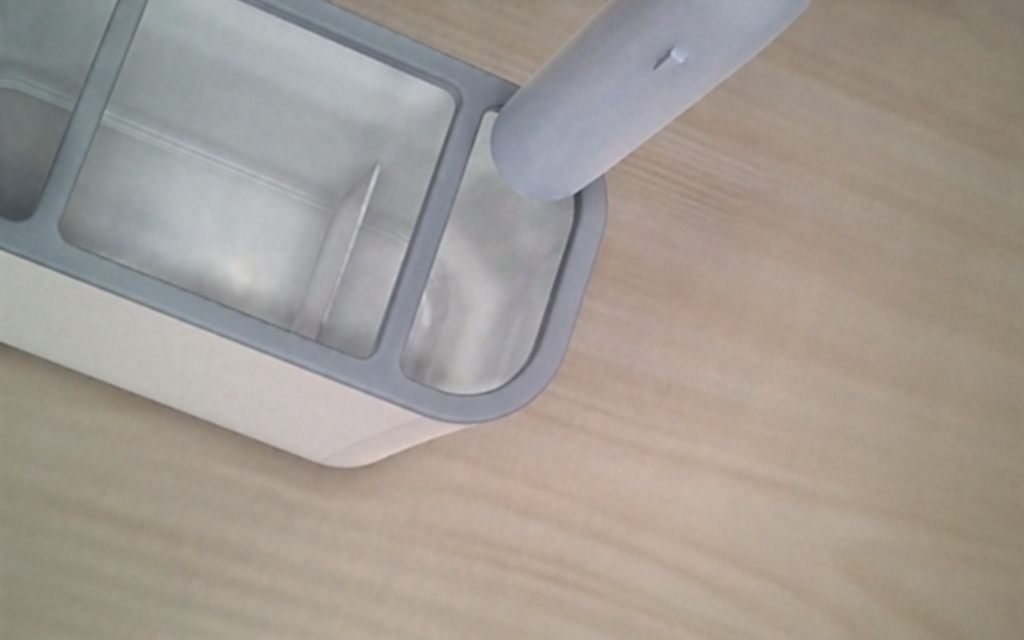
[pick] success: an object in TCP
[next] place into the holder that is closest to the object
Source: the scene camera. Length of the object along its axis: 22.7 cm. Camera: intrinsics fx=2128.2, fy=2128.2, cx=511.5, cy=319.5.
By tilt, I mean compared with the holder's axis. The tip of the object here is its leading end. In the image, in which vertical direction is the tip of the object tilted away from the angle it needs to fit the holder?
Up
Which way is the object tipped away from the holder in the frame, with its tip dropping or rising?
rising
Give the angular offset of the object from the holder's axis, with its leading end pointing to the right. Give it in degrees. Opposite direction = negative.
5
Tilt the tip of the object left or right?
Left
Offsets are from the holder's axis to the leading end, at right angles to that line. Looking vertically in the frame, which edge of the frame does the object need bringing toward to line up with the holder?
The bottom edge
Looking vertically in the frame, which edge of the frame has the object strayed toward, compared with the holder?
The top edge
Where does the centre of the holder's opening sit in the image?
[503, 257]
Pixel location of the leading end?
[542, 147]
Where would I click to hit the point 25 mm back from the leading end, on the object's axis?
[574, 119]
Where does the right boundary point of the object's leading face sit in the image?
[595, 151]
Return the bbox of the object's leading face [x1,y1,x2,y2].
[488, 93, 595, 201]
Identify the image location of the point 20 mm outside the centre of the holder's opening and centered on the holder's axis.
[534, 237]
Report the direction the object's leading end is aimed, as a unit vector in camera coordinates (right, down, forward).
[-0.25, 0.15, 0.96]
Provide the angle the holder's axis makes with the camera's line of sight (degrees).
23°
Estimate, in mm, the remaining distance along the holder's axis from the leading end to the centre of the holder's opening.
5.4 mm
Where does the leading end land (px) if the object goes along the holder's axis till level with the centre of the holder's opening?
[534, 153]
